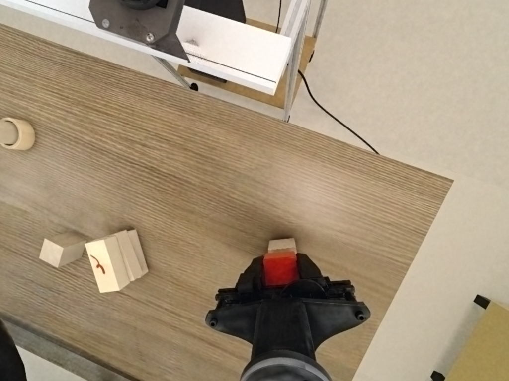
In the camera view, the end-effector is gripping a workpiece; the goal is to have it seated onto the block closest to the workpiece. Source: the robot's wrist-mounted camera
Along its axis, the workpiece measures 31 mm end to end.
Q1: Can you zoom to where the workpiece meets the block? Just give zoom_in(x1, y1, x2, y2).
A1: zoom_in(230, 230, 330, 330)
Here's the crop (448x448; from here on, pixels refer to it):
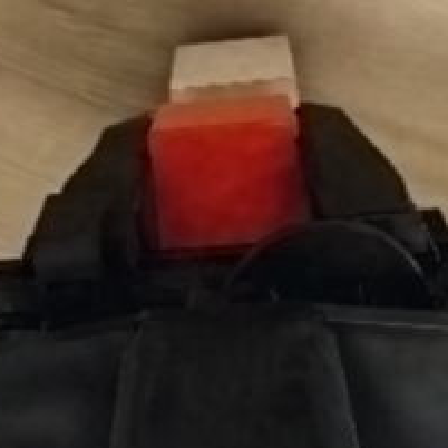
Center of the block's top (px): [239, 139]
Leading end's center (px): [231, 162]
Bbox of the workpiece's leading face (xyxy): [159, 92, 306, 233]
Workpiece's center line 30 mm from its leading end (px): [230, 201]
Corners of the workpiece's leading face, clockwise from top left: [159, 103], [288, 92], [306, 225], [174, 233]
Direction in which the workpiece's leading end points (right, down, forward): [0.15, 0.15, 0.98]
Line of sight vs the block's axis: 26 degrees
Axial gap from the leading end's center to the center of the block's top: 11 mm
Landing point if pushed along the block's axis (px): [230, 139]
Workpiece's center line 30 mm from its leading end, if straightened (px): [234, 239]

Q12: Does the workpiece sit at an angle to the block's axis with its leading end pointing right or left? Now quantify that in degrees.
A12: Right, 1 degree

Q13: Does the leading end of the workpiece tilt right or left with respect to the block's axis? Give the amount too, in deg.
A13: Right, 1 degree

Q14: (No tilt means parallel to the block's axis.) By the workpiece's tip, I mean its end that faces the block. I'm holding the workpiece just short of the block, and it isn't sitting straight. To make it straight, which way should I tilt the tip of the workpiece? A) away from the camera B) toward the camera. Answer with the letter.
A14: B

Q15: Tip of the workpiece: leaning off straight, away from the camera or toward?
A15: Away
